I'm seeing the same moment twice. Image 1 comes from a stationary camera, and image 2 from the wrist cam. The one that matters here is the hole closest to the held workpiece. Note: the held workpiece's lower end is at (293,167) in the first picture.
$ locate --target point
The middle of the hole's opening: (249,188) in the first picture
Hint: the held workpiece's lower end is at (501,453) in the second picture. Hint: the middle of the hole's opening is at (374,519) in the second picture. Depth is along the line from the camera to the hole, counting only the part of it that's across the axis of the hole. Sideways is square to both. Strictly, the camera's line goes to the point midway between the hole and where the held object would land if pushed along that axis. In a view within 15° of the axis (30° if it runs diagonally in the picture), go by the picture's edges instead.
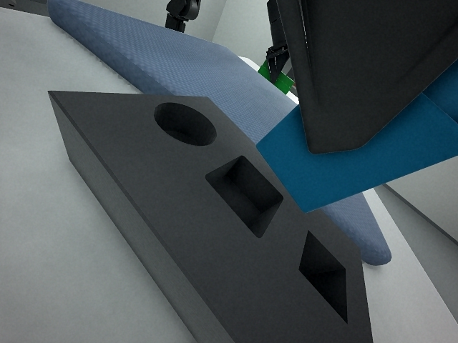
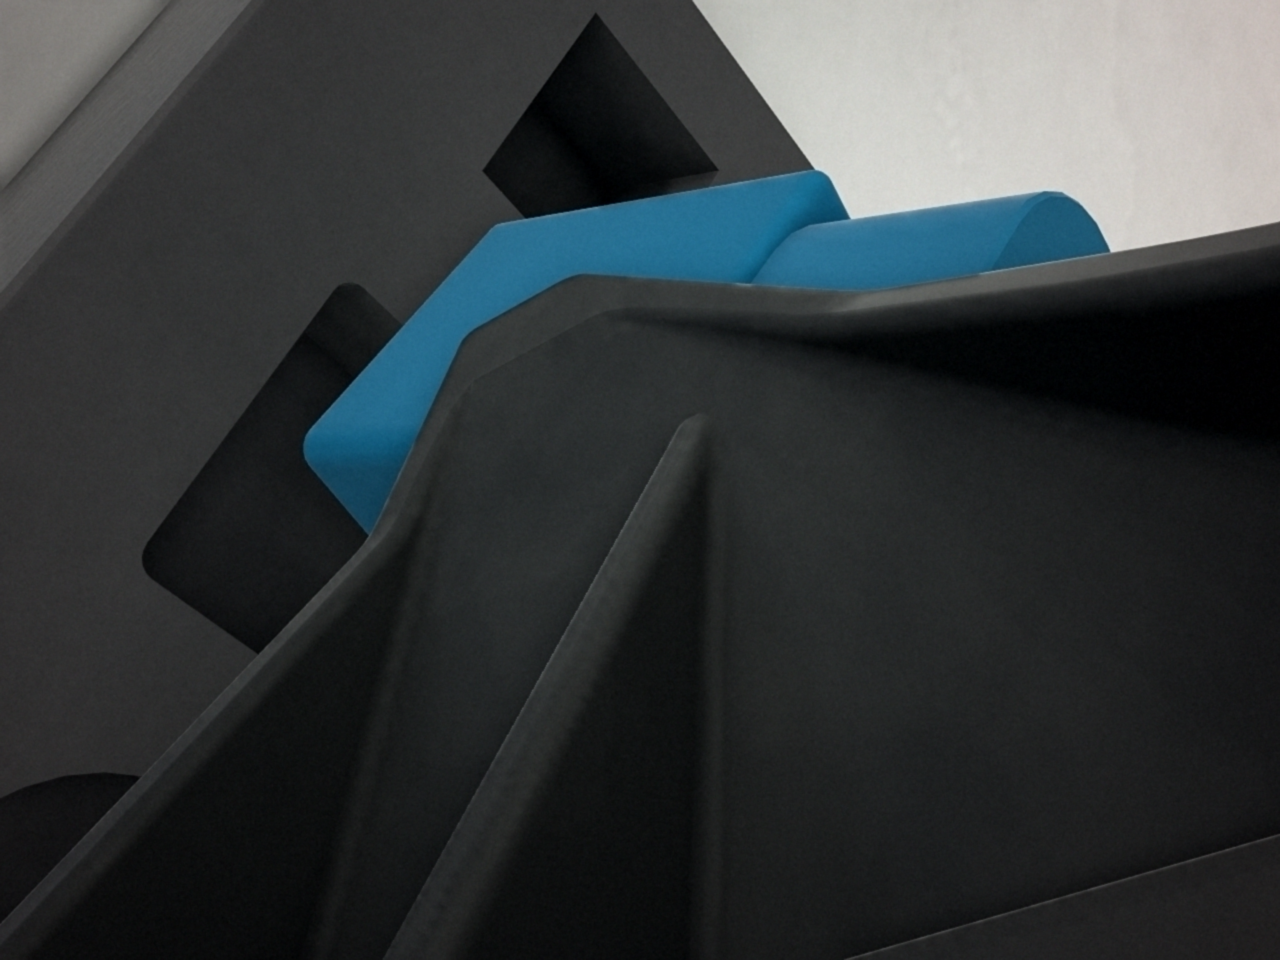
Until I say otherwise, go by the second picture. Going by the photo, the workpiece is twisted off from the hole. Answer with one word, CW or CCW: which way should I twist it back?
CCW
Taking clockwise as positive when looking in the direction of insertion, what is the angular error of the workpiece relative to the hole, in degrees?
9°
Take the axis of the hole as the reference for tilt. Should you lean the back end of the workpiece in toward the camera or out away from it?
toward
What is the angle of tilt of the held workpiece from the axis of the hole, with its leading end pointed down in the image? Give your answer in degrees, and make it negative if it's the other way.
3
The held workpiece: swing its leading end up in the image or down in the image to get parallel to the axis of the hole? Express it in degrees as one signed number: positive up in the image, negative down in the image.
3
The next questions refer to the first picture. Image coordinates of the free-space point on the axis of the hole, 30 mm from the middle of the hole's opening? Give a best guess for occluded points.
(291,150)
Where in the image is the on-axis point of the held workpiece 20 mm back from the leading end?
(338,139)
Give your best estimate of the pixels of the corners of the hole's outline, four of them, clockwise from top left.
(202,176), (242,154), (284,197), (259,240)
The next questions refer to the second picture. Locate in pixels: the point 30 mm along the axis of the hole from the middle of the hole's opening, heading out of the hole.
(537,540)
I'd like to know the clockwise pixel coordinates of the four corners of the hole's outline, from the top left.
(347,272), (568,484), (401,755), (131,564)
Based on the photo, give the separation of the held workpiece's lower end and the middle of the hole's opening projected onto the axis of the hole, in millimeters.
24
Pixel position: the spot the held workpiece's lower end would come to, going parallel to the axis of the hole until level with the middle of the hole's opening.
(377,447)
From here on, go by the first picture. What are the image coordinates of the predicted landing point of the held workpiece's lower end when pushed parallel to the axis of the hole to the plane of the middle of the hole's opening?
(261,193)
